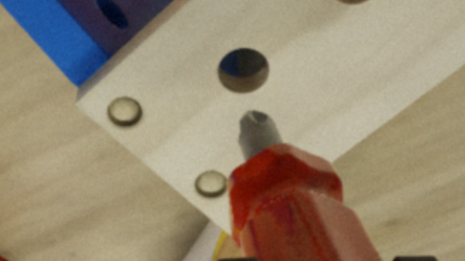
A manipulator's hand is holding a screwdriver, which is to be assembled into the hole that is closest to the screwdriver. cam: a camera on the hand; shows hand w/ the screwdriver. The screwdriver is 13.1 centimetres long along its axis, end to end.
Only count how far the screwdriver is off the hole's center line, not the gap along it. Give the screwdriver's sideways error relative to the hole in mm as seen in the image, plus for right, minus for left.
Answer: +0.7 mm

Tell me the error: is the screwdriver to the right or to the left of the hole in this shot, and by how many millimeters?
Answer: To the right, 0.7 millimeters

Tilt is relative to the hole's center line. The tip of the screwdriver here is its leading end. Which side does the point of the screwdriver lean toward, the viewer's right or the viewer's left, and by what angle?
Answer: The viewer's left, 5.2°

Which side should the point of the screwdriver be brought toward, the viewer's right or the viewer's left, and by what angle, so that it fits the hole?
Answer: The viewer's right, 5.2°

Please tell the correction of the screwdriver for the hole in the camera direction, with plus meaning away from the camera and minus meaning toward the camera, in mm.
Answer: +2.3 mm

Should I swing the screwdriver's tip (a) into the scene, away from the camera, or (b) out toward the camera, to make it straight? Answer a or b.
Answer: b
